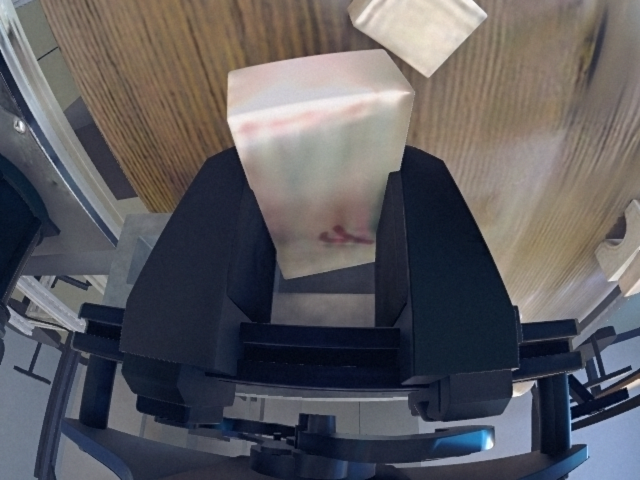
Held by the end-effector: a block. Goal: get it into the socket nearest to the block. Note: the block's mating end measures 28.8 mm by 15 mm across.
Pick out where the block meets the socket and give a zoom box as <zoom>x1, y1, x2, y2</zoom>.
<zoom>130, 0, 510, 380</zoom>
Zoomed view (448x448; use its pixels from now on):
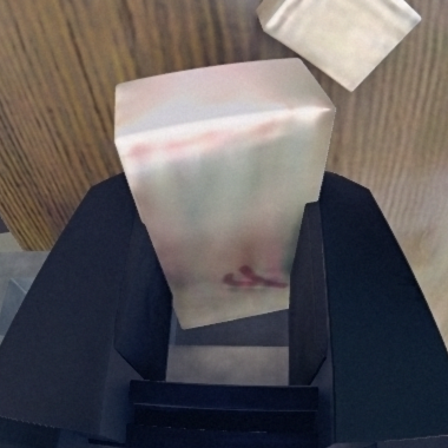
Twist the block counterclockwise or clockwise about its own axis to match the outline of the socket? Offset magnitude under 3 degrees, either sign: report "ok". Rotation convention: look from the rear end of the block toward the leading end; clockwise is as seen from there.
Clockwise
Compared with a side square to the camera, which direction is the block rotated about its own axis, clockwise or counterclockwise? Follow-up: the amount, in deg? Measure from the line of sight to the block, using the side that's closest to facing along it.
Counterclockwise, 8.8 degrees
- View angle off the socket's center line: 23.4 degrees
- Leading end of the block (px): [232, 293]
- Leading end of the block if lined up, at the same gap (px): [231, 308]
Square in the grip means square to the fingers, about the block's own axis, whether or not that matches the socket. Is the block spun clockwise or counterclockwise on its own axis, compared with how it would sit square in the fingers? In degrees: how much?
Counterclockwise, 14.5 degrees
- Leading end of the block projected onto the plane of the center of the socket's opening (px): [232, 297]
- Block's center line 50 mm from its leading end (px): [222, 140]
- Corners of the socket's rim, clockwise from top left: [171, 278], [292, 279], [295, 346], [165, 344]
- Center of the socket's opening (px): [231, 311]
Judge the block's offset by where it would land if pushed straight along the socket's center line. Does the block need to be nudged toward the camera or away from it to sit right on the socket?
Toward it
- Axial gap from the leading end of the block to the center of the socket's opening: 2.2 mm
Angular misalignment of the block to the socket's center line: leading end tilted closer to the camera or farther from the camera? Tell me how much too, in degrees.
Closer, 1.8 degrees
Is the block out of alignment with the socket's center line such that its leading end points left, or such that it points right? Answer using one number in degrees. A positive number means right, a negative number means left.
+0.9
